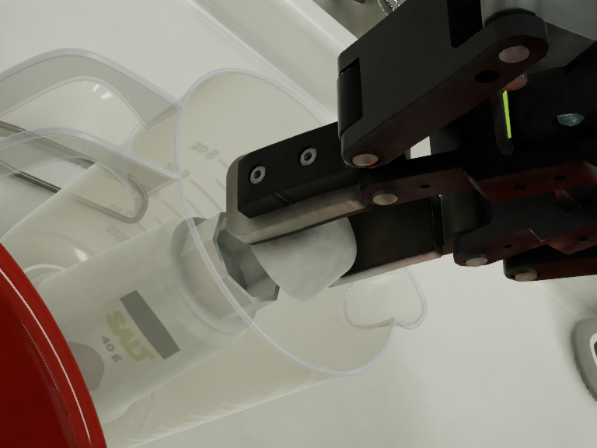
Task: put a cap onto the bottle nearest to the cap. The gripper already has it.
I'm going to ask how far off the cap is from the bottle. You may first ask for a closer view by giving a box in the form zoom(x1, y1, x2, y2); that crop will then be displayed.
zoom(140, 120, 360, 340)
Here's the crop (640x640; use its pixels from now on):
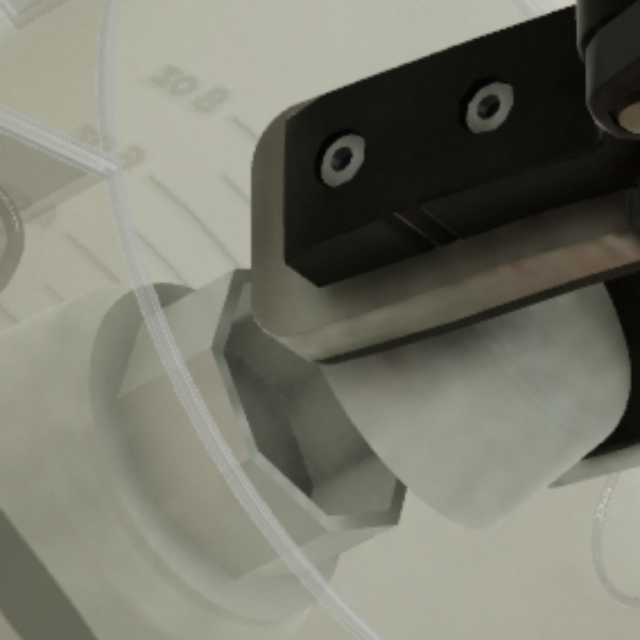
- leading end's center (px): (402, 367)
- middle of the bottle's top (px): (317, 397)
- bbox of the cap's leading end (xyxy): [286, 209, 514, 529]
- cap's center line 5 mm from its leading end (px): (447, 339)
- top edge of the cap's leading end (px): (305, 211)
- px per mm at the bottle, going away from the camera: 6.4
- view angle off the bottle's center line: 56°
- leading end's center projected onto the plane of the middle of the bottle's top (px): (350, 395)
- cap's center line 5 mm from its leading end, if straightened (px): (445, 345)
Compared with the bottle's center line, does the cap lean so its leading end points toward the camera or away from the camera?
toward
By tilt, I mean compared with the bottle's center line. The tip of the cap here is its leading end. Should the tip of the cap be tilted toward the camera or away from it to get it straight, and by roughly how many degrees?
Away from the camera, 11°
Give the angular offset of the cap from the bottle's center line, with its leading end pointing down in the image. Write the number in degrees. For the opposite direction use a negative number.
4
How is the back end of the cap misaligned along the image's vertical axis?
Tilted up
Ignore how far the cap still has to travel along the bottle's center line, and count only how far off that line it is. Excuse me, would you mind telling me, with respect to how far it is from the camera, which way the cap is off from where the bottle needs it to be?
Too far from the camera
